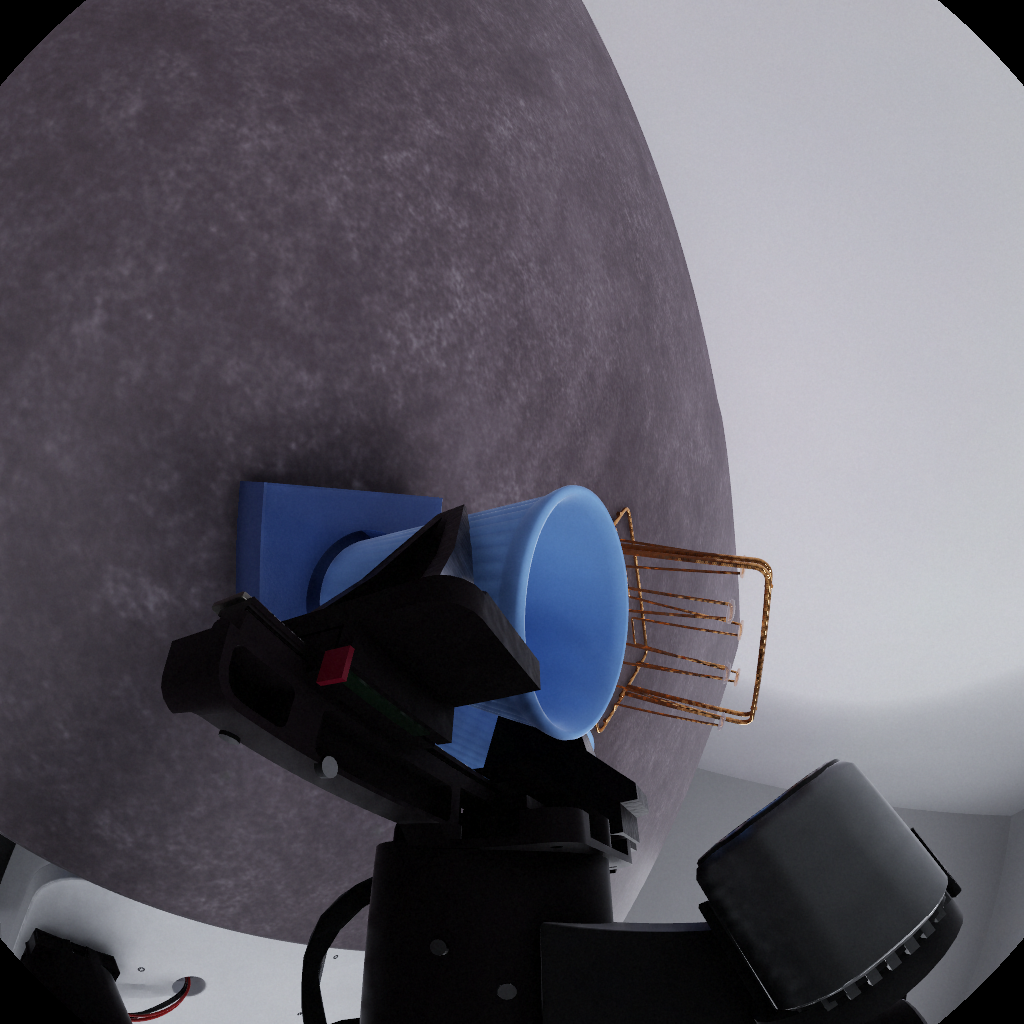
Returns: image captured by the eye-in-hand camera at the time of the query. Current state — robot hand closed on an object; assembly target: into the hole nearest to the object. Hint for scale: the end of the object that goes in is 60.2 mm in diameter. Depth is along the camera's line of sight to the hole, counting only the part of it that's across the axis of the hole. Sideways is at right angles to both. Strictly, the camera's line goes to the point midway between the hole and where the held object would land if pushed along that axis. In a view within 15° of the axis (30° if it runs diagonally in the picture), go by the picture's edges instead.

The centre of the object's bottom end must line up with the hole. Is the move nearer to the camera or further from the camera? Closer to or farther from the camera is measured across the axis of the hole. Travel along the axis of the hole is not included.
further
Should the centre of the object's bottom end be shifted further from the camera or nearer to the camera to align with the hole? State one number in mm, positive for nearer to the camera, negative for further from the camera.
-2.5
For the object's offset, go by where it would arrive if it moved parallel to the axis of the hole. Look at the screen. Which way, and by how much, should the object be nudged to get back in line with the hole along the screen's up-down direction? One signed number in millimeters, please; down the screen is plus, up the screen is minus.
-1.3 mm
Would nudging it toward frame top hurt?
No
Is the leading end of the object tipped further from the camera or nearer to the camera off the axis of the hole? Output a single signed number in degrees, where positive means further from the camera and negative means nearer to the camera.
-1
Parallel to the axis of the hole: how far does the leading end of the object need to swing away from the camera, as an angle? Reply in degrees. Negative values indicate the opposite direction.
1
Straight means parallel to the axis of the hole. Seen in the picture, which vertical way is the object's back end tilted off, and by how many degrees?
Up, 10°
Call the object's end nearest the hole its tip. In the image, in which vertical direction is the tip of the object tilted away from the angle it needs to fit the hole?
Down
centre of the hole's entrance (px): (366, 597)
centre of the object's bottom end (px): (368, 601)
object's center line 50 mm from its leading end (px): (453, 607)
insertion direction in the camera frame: [-0.78, -0.07, 0.62]
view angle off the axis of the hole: 36 degrees
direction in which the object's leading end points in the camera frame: [-0.84, 0.08, 0.54]
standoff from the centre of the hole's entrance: 6.1 mm
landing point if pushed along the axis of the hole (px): (361, 598)
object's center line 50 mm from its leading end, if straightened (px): (445, 630)
